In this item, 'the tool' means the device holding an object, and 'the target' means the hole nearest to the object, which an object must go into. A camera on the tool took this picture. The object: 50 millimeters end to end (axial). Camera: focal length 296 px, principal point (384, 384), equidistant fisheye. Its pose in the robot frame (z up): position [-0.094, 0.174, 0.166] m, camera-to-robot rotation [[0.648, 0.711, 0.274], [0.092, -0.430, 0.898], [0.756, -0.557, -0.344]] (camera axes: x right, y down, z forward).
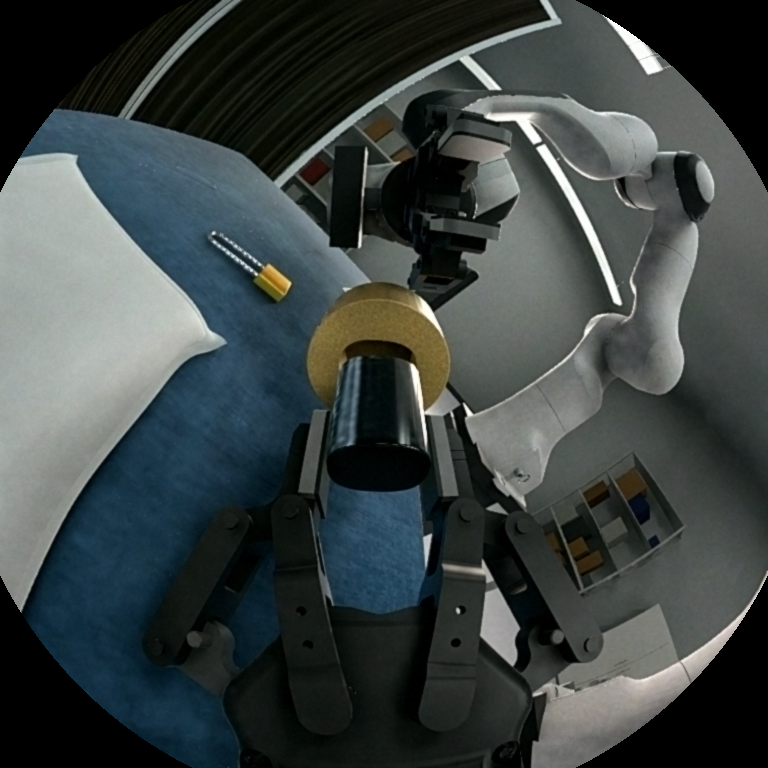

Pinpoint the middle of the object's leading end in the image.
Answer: (378, 382)
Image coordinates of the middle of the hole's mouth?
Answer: (377, 370)
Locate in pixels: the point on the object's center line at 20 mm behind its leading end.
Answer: (378, 413)
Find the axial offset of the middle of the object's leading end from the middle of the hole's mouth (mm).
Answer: 13.3
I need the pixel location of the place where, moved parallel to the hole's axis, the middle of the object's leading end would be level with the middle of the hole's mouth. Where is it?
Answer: (378, 369)
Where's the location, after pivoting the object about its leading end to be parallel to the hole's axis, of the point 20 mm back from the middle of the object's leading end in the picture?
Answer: (376, 407)
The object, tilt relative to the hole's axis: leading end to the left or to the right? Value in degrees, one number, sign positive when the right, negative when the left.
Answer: -2
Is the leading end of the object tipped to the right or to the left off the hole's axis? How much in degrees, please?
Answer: 2 degrees left
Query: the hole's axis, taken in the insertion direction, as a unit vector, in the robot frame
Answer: [-0.13, 0.99, 0.00]
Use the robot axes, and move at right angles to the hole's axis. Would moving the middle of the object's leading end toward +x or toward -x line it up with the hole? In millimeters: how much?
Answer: 0.1 mm +x
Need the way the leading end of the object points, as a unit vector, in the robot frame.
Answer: [-0.26, 0.96, 0.08]
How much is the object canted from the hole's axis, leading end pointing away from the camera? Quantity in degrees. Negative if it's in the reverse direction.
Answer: -9
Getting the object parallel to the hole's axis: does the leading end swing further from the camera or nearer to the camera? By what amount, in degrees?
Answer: 9 degrees further
